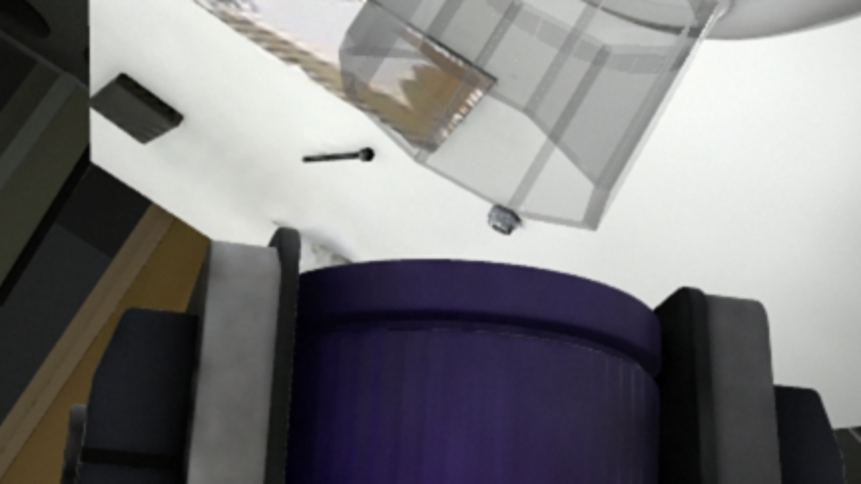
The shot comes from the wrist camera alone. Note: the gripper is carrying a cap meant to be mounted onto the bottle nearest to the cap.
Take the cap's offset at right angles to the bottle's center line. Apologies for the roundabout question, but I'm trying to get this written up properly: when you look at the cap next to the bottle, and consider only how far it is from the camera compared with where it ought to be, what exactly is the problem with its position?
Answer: It's too close to the camera

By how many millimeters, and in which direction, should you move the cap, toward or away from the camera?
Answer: 1 mm away from the camera

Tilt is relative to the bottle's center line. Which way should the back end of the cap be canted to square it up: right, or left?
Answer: It should be canted left.

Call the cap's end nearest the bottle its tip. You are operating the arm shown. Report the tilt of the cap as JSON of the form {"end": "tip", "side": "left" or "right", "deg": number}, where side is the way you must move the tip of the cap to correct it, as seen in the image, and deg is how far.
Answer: {"end": "tip", "side": "right", "deg": 27}

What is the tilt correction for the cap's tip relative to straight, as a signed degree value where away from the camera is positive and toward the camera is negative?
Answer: -5°

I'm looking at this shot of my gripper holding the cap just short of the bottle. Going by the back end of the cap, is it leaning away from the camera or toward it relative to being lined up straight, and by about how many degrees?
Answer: Toward the camera, 5°

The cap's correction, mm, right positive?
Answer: -7 mm

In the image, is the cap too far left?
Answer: No
